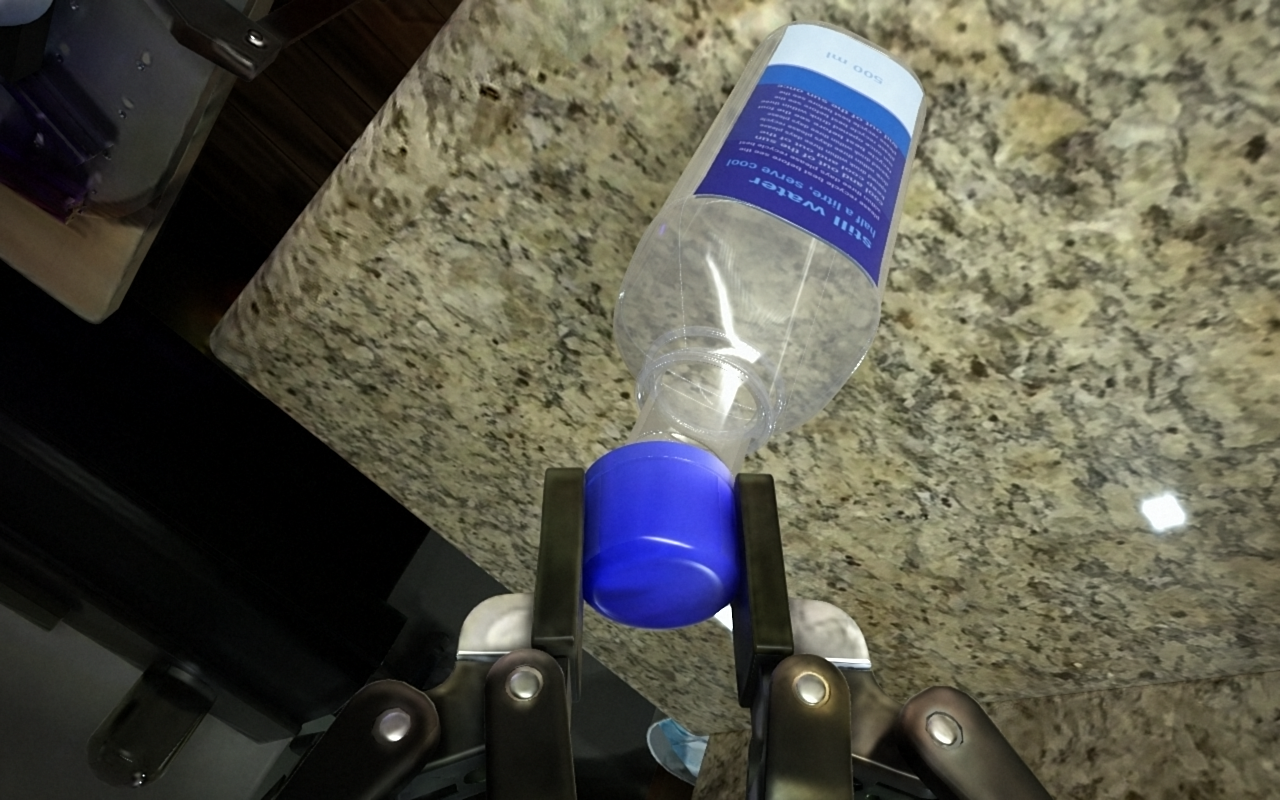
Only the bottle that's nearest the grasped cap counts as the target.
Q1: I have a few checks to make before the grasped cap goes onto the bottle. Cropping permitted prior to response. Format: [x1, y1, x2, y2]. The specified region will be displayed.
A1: [470, 280, 810, 620]
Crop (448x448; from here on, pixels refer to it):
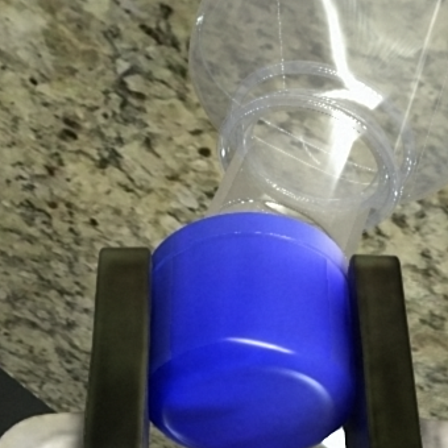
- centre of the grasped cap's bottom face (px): [247, 279]
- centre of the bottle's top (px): [274, 249]
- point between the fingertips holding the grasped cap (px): [245, 291]
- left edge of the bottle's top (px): [202, 218]
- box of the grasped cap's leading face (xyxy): [145, 210, 348, 338]
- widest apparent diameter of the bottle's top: 153 px
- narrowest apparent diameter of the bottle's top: 95 px
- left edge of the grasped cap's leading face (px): [147, 263]
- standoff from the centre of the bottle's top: 12.7 mm
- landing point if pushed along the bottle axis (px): [272, 219]
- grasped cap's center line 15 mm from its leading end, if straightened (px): [214, 357]
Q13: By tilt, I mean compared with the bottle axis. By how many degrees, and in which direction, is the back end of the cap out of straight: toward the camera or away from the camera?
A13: 5°, toward the camera
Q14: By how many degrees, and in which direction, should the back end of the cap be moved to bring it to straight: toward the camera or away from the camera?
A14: 5°, away from the camera
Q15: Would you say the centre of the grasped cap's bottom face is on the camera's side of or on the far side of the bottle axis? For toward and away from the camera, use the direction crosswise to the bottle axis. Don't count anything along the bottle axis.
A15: camera's side
